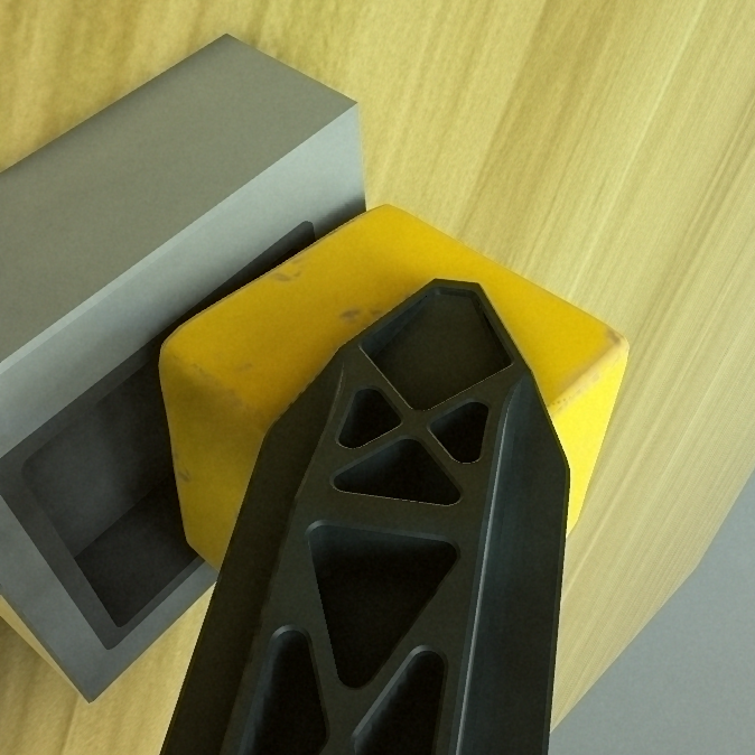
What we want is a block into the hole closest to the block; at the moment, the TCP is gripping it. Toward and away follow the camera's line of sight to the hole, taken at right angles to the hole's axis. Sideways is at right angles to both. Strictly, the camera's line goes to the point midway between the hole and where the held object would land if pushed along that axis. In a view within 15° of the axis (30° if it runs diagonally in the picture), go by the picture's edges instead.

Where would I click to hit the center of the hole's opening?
(204, 446)
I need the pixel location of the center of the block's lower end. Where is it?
(282, 371)
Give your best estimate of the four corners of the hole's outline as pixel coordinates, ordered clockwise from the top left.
(15, 467), (299, 242), (328, 432), (119, 630)
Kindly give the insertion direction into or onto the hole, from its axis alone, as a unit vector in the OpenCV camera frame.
[-0.77, -0.50, 0.39]
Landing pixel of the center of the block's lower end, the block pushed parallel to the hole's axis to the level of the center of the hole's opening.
(264, 359)
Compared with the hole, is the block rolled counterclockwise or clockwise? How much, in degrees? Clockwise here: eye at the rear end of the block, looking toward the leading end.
8 degrees clockwise
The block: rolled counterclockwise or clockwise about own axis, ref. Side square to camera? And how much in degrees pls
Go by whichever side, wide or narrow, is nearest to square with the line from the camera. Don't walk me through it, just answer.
33 degrees clockwise
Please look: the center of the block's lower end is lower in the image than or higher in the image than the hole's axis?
Higher
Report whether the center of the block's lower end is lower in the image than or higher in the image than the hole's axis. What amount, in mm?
15 mm higher
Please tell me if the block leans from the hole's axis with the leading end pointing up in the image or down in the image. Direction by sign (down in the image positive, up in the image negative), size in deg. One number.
-1
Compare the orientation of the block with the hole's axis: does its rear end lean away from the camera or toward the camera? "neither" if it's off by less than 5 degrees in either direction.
neither
